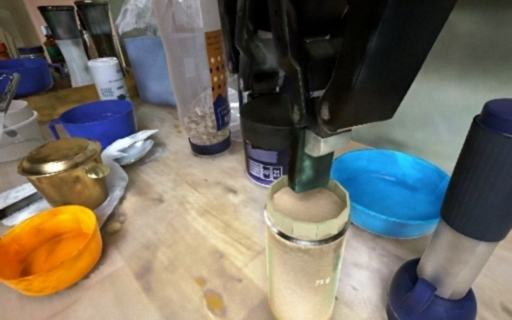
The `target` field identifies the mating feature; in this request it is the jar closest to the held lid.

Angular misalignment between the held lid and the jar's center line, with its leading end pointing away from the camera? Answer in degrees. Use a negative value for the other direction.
0
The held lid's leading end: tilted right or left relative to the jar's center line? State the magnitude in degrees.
0°
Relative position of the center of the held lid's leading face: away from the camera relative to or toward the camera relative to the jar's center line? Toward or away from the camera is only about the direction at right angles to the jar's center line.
away
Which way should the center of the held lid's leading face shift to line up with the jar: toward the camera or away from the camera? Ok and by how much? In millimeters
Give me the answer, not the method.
toward, 24.5 mm
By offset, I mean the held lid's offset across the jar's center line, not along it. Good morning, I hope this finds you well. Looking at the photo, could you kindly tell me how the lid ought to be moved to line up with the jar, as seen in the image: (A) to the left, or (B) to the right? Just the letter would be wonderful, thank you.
B
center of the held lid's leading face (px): (284, 129)
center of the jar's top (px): (307, 195)
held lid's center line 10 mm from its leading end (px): (284, 113)
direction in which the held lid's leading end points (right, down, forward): [0.03, 0.85, 0.53]
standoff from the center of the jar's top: 26.6 mm
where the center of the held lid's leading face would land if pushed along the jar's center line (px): (283, 168)
